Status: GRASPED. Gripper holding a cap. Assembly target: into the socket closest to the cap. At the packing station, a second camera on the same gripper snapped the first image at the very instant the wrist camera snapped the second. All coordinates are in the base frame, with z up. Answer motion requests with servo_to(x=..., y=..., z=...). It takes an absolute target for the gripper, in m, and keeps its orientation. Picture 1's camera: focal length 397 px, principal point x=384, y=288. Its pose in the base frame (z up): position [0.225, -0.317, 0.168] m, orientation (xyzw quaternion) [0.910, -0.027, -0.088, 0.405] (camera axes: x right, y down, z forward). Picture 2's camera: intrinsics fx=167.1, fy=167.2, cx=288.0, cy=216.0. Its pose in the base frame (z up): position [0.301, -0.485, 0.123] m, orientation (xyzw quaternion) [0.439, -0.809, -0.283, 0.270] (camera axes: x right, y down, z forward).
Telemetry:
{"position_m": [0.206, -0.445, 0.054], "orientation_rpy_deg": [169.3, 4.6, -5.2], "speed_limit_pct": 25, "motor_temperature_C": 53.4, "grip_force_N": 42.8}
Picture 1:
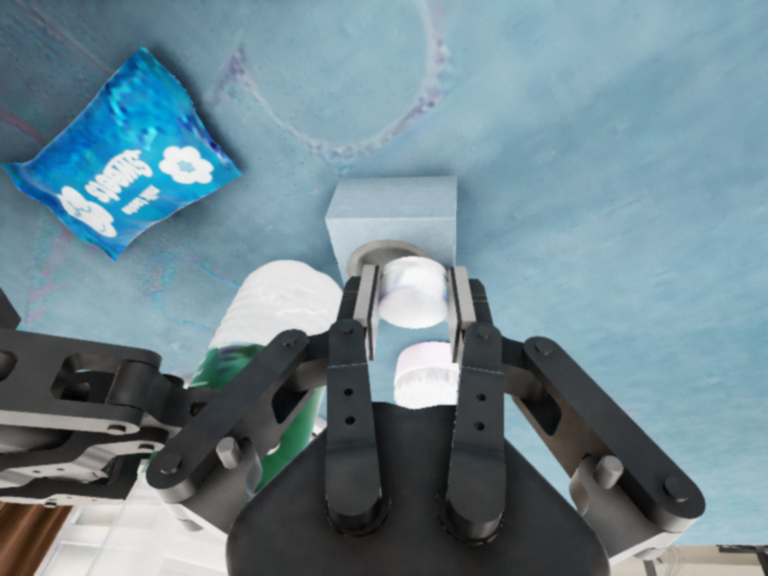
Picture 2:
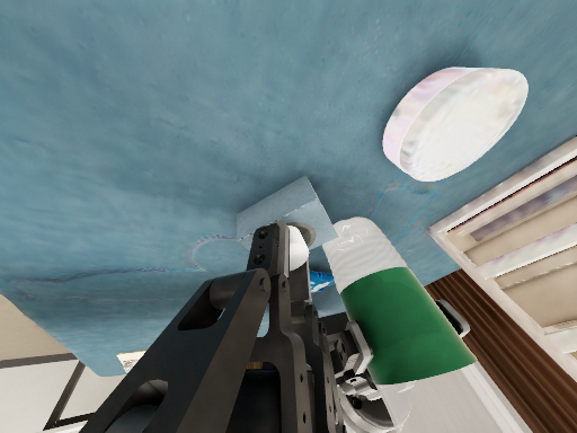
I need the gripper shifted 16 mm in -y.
servo_to(x=0.206, y=-0.461, z=0.054)
